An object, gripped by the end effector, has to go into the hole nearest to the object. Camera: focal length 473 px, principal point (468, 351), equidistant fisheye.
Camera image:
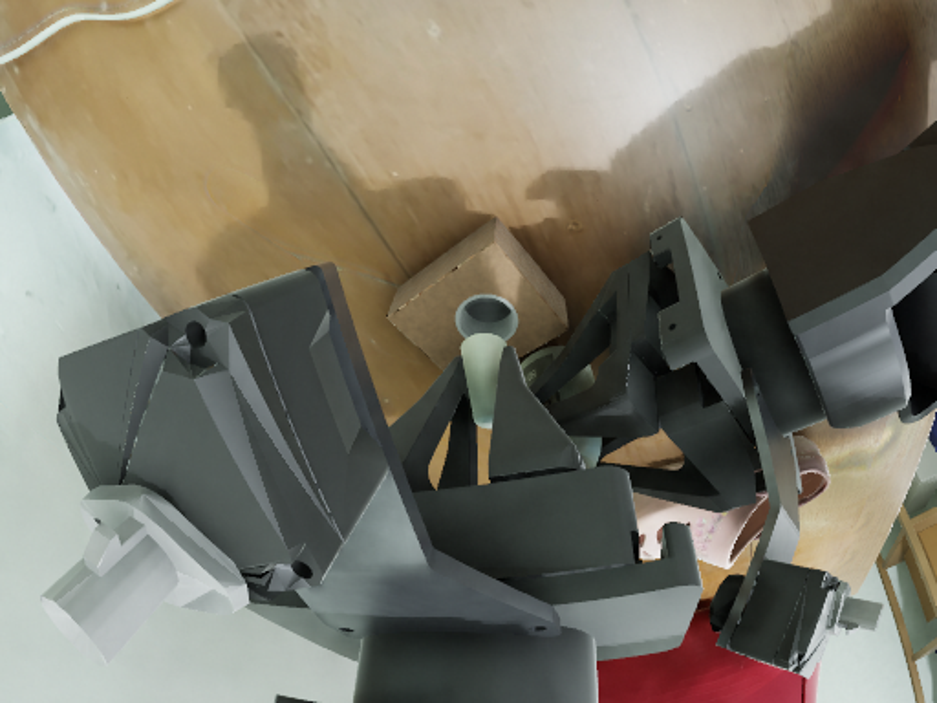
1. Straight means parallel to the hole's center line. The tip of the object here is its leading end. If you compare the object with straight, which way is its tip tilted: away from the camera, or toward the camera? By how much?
Toward the camera, 12 degrees

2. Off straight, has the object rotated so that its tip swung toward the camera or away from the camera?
Toward the camera

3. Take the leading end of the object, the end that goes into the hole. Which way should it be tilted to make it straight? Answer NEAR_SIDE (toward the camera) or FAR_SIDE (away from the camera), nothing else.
FAR_SIDE

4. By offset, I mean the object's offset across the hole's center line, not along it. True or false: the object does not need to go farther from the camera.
False

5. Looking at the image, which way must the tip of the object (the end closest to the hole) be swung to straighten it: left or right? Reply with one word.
right

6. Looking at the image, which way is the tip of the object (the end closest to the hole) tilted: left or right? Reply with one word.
left

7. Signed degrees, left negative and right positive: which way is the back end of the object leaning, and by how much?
+5°
